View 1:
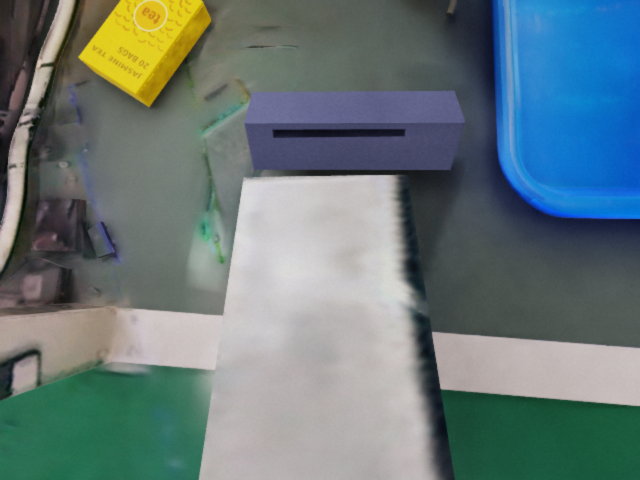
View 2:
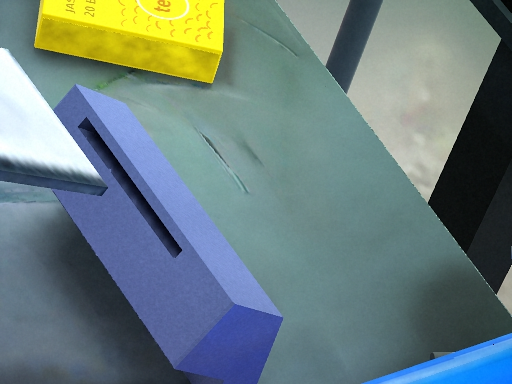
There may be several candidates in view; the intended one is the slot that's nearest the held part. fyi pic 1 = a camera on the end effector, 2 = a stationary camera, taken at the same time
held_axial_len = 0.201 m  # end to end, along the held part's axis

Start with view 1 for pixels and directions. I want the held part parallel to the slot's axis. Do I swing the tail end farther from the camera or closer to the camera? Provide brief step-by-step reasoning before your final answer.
Leading end at (325, 179)
50 mm back along its center line: (325, 270)
If it were straight, that would be at (322, 263)
The difference has a component of 8.2 px farther from the camera
At about 1.41 px/mm, that's 8.2 / 1.41 = 5.8 mm
Its tail end leans asin(5.8 / 50) = 7° that way, so its leading end points closer to the camera
So: Closer
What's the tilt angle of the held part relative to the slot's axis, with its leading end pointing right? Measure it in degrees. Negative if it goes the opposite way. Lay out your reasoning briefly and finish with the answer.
Leading end at (325, 179)
50 mm back along its center line: (325, 270)
If it were straight, that would be at (322, 263)
The difference has a component of 3.0 px right
At about 2.45 px/mm, that's 3.0 / 2.45 = 1.2 mm
Its tail end leans asin(1.2 / 50) = 1° that way, so its leading end points left
So: -1
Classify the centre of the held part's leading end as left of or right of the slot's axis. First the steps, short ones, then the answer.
Leading end at (325, 179), slot at (338, 133)
Gap along the axis ≈ 54.5 mm
Pushed straight in, it lands at (327, 115)
Its miss has a component of 11.4 px left
Scale that way ≈ 1.71 px/mm
Offset = 11.4 / 1.71 = 6.7 mm
So: Left
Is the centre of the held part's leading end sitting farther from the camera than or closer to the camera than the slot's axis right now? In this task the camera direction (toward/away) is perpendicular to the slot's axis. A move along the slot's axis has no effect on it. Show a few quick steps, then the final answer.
View 1: leading end at (325, 179), slot at (338, 133)
View 2: leading end at (53, 121), slot at (128, 186)
Let g be the gap along the axis, d the offset away from view 1's camera, and s the offset to the right in view 1
s ≈ -6.7 mm
In view 1 it looks 21.3 mm out along the axis: 0.58 g + 0.81 d + 0.02 s = 21.3
In view 2 it looks -14.1 mm across the axis (down is positive): 0.87 d + 0.49 s = -14.1
Solving: g = 54.3 mm, d = -12.4 mm
So: Closer
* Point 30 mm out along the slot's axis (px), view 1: (338, 166)
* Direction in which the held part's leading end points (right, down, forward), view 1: [0.01, -0.84, 0.54]
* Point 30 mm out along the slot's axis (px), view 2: (81, 170)
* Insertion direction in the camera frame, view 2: [0.55, 0.21, 0.81]
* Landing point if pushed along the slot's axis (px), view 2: (140, 153)
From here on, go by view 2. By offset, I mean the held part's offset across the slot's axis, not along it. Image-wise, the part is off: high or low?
High
